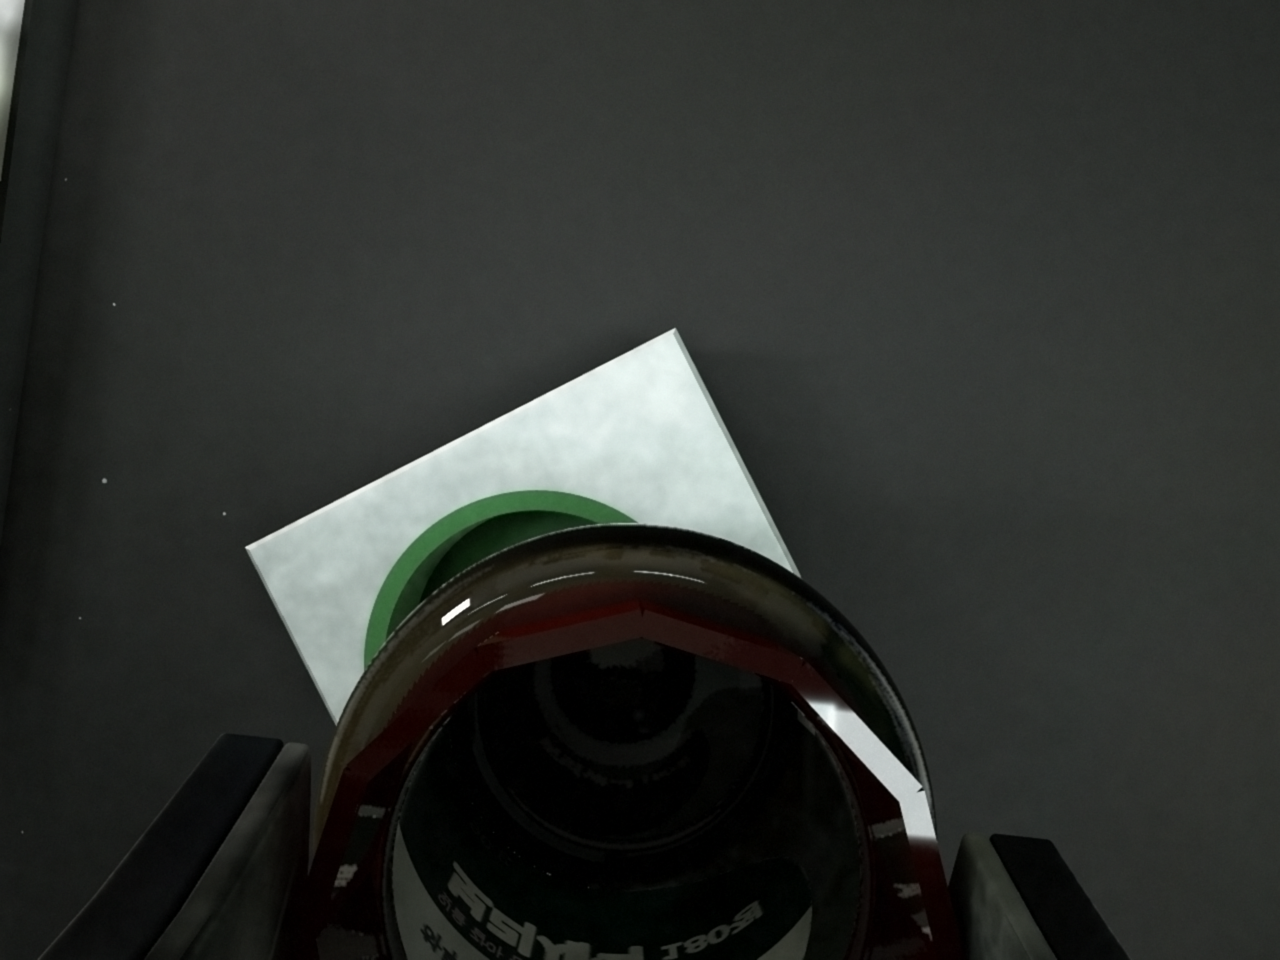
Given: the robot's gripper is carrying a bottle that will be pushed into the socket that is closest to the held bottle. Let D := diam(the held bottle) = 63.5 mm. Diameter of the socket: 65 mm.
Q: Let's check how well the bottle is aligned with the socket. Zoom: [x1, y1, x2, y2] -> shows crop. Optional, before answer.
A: [120, 210, 870, 960]
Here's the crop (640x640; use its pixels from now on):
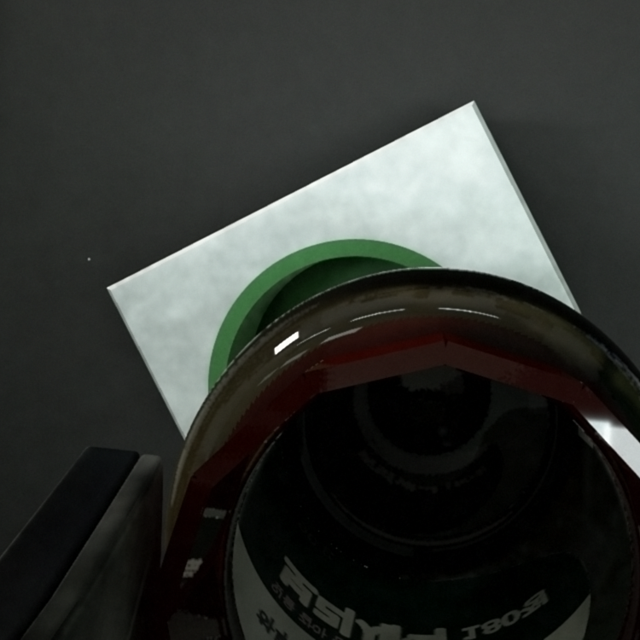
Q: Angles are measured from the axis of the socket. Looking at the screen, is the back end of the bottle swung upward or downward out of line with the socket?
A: upward
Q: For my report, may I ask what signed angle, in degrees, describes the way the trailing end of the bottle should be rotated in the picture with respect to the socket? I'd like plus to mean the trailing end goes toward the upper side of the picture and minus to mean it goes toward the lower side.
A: -6°
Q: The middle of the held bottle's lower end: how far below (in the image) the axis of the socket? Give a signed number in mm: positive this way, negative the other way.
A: 3.4
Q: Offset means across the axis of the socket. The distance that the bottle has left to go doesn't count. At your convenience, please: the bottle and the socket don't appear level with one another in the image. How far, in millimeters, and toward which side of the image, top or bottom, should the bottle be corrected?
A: Toward the top, 3.4 mm
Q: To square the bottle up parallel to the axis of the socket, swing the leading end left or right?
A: right
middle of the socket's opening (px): [355, 387]
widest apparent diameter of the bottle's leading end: 269 px
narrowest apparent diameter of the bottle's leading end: 263 px
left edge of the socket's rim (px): [225, 387]
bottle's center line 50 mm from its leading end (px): [431, 465]
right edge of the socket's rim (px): [487, 388]
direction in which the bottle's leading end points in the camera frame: [-0.02, 0.08, 1.00]
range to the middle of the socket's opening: 19.9 cm
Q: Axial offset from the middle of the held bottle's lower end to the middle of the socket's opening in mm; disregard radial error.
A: Can't tell exactly when looking along the axis: about 5 to 26 mm. A side view would settle it.
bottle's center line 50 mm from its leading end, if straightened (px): [418, 495]
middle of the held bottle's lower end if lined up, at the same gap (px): [347, 401]
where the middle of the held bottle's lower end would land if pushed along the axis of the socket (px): [432, 401]
